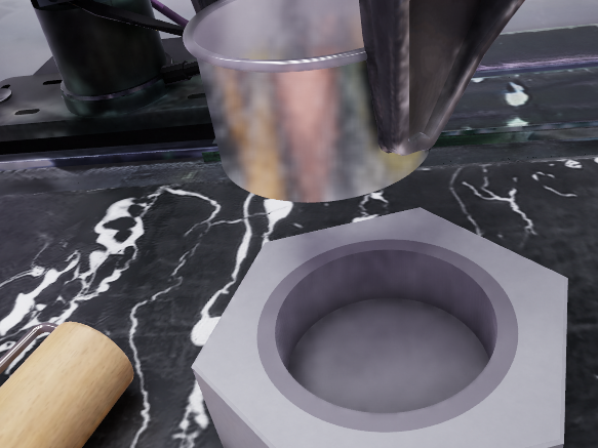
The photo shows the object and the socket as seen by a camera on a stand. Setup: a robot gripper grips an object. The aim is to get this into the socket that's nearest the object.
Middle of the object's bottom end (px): (324,141)
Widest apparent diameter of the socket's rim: 222 px
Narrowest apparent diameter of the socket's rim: 163 px
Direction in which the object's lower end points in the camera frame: [0.12, 0.77, 0.62]
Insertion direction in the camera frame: [0.14, 0.77, 0.63]
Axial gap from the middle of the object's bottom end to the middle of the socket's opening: 0.0394 m
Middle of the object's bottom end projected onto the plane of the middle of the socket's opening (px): (339,252)

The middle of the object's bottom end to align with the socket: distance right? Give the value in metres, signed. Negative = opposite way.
0.0104

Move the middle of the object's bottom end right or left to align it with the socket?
Right

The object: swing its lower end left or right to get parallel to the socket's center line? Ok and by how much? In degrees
Right, 1°

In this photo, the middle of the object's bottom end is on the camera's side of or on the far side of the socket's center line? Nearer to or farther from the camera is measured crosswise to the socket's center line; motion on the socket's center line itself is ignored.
Far side

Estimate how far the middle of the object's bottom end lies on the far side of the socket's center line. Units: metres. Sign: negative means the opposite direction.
0.0304
